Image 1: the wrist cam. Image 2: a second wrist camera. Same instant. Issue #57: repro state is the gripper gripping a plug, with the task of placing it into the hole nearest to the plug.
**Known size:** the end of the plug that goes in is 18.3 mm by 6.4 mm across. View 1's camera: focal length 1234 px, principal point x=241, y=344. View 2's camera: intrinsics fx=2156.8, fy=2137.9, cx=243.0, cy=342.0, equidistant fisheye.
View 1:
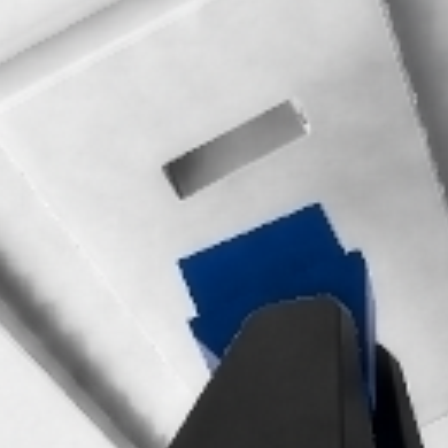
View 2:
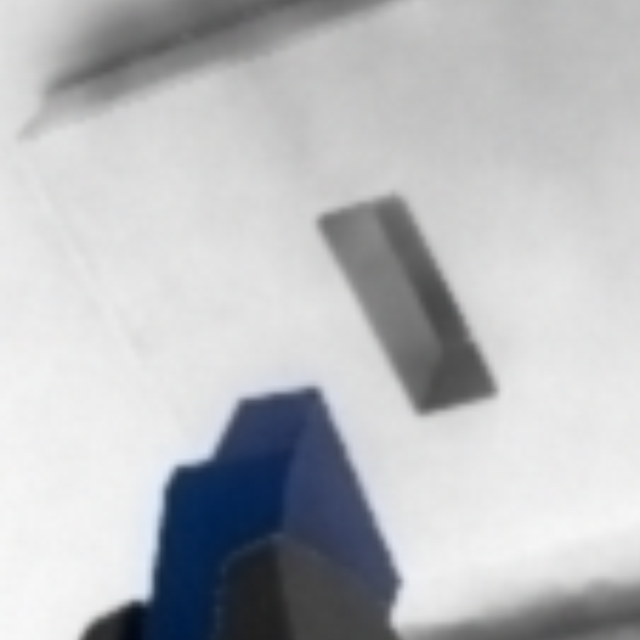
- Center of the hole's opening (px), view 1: x=237, y=150
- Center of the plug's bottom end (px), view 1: x=253, y=247
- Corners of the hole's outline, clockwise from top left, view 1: x=161, y=166, x=295, y=96, x=311, y=134, x=181, y=201
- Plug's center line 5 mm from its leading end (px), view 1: x=267, y=277
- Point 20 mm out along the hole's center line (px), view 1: x=291, y=257
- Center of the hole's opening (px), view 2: x=408, y=307
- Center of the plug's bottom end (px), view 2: x=321, y=493
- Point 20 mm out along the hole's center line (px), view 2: x=345, y=451
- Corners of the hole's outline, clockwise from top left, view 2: x=313, y=217, x=399, y=191, x=500, y=394, x=417, y=416
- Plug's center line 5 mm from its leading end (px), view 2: x=305, y=534
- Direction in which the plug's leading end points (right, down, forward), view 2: [0.26, -0.54, 0.80]
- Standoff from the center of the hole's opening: 0.0191 m
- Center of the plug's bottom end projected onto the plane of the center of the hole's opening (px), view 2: x=382, y=354
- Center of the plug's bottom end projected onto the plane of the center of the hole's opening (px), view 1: x=203, y=143
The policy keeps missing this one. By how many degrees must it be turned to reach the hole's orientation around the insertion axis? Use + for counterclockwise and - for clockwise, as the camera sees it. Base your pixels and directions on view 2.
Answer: 6°
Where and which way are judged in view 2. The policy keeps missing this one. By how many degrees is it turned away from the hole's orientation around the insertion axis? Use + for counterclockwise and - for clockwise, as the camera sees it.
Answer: -6°
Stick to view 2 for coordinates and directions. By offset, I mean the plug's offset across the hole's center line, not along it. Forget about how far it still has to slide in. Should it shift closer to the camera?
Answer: Yes
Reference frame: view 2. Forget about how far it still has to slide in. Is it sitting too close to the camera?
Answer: No
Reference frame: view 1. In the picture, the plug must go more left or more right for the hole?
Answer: More right
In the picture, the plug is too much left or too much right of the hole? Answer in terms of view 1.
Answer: Too much left
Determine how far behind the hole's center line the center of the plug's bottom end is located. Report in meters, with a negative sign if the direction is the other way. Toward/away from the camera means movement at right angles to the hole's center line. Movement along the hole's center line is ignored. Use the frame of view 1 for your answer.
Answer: -0.0039
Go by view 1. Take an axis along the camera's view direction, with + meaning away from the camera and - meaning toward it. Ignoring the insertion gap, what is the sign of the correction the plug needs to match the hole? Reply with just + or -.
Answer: +
